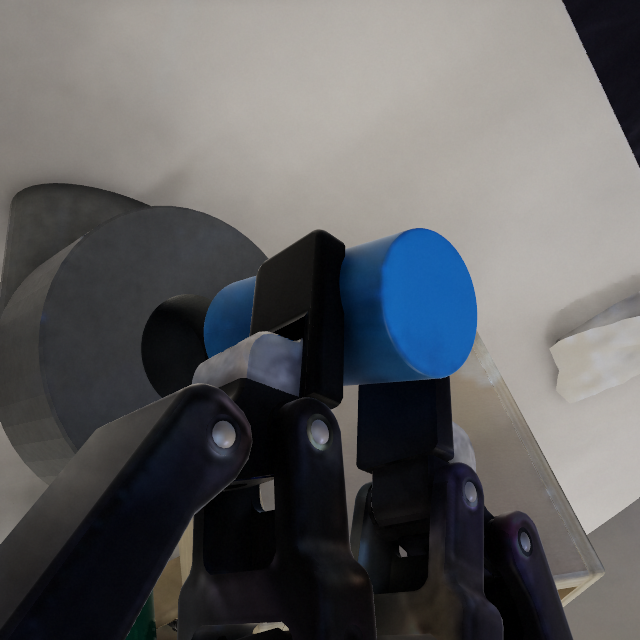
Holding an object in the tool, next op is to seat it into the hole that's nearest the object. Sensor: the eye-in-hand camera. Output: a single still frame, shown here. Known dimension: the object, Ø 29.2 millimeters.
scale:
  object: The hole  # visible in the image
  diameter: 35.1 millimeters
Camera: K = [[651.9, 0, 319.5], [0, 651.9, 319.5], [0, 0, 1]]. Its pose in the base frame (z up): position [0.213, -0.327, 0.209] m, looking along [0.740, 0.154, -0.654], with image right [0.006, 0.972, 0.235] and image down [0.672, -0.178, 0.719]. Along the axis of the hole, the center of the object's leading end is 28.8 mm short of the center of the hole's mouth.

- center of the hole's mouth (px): [196, 352]
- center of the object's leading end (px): [251, 336]
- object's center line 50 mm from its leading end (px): [395, 309]
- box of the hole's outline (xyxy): [141, 294, 244, 412]
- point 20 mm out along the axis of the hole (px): [236, 340]
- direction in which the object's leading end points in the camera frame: [-0.66, 0.13, 0.74]
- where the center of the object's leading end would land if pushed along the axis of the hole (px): [191, 353]
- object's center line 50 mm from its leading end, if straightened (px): [398, 293]
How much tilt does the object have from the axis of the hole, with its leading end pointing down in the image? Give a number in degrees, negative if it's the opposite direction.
-3
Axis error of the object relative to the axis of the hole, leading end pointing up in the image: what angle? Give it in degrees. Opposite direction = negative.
+3
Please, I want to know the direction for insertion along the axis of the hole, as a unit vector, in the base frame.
[0.65, -0.58, -0.49]
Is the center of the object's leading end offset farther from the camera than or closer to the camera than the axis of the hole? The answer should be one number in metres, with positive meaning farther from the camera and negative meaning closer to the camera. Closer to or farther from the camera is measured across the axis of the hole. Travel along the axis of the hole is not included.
-0.0015
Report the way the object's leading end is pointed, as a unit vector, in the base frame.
[0.63, -0.55, -0.55]
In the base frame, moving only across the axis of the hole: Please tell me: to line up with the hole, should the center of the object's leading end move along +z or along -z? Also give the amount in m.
-z, 0.0006 m
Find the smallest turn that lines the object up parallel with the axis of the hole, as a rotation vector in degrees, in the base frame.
[-3, -3, 0]
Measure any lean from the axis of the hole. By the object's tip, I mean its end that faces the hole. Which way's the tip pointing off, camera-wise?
Away from the camera.
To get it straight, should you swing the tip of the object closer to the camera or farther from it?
closer
